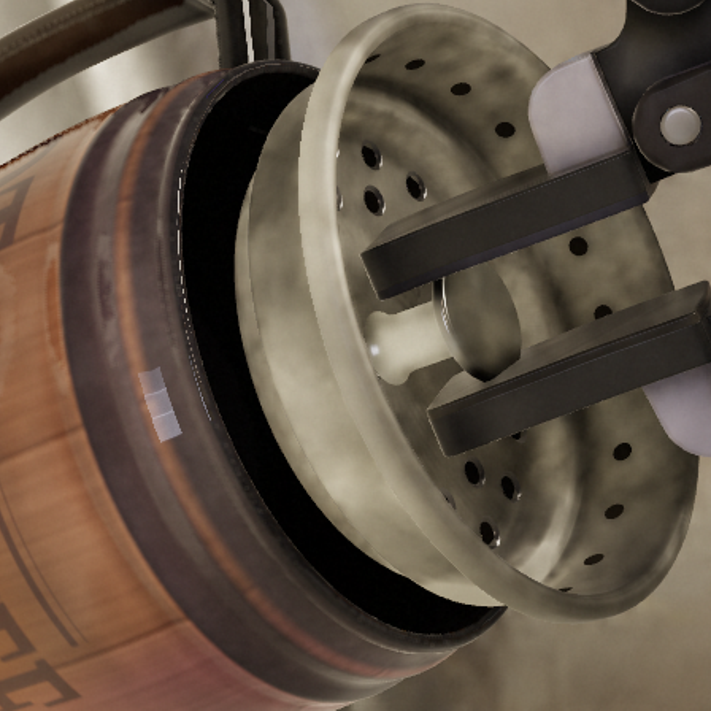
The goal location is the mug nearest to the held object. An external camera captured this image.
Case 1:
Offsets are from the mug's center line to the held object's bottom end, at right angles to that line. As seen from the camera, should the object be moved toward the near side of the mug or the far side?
far
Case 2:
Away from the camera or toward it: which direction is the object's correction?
Away from the camera.
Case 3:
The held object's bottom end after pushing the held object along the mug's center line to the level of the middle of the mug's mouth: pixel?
(357,362)
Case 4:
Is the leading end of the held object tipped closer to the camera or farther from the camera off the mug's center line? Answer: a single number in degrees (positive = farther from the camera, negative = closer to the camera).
3.9
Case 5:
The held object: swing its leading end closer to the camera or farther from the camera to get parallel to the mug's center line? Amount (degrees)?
3.9 degrees closer
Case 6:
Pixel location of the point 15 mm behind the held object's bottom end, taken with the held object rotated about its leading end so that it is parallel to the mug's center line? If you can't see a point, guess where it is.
(476,314)
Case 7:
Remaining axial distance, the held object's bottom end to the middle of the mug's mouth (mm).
4.5 mm
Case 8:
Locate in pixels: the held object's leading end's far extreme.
(495,306)
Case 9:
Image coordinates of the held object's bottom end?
(384,351)
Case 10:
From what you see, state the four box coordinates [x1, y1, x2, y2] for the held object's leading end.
[226, 129, 521, 582]
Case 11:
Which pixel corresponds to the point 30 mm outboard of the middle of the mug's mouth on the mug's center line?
(558,268)
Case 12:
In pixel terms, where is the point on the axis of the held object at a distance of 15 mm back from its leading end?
(474,318)
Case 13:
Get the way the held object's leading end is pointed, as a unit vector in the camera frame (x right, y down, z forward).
[-0.76, 0.32, 0.56]
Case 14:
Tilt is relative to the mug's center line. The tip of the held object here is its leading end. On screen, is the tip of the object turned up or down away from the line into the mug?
up
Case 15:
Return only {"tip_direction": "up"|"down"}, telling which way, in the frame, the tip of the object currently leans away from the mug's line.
{"tip_direction": "up"}
